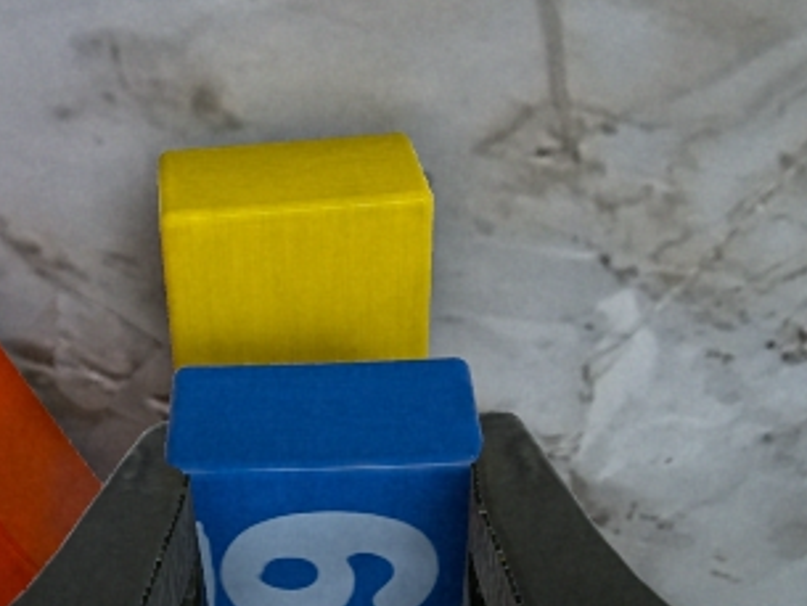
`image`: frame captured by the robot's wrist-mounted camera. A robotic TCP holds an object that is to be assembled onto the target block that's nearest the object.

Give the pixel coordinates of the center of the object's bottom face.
(323, 461)

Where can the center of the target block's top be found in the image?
(302, 318)

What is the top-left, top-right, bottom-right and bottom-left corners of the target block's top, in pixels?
(158, 219), (436, 196), (428, 403), (180, 427)

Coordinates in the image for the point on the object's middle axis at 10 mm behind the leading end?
(325, 534)

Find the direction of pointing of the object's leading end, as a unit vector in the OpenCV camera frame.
[0.01, -0.44, 0.90]

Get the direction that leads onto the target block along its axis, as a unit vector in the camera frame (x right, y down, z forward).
[-0.10, -0.41, 0.90]

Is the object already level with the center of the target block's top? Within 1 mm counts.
No

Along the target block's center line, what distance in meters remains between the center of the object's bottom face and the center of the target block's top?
0.0165 m

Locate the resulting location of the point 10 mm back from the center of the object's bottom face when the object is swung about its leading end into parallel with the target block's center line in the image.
(337, 532)

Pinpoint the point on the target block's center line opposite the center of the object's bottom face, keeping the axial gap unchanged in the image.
(321, 418)

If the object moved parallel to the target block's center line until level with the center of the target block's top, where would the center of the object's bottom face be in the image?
(304, 361)

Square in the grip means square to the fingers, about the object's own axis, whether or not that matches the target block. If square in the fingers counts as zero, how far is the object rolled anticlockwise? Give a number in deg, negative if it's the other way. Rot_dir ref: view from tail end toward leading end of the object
-0.6

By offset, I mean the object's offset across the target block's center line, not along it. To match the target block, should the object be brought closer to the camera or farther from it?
Closer

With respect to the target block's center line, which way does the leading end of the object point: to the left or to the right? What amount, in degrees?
6.1° right

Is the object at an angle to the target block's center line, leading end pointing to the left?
No

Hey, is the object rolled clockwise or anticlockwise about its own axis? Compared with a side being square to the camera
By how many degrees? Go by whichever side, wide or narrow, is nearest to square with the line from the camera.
0.3° clockwise
